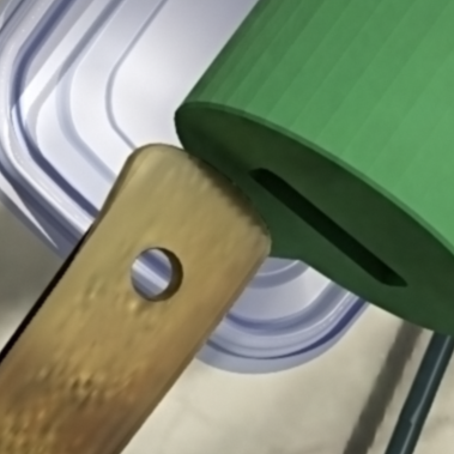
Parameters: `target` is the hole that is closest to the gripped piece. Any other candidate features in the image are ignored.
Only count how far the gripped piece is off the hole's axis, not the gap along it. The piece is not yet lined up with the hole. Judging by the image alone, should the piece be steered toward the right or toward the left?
Toward the right

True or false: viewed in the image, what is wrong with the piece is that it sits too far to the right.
False

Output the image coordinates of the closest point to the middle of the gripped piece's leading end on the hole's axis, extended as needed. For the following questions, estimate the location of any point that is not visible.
(318, 242)

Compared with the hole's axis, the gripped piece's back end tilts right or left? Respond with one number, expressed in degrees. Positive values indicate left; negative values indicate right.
1

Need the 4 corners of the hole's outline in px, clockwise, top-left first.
(244, 171), (267, 166), (414, 287), (382, 285)

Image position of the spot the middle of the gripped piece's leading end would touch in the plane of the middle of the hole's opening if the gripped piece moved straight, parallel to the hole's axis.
(231, 161)

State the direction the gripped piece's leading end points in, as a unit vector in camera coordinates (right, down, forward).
[0.59, -0.80, 0.13]

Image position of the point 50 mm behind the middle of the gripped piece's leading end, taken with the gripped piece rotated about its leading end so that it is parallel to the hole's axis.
(30, 436)

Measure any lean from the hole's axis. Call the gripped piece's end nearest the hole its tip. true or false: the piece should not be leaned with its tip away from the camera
false

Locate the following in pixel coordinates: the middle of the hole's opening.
(328, 229)

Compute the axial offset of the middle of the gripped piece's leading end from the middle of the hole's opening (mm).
3 mm
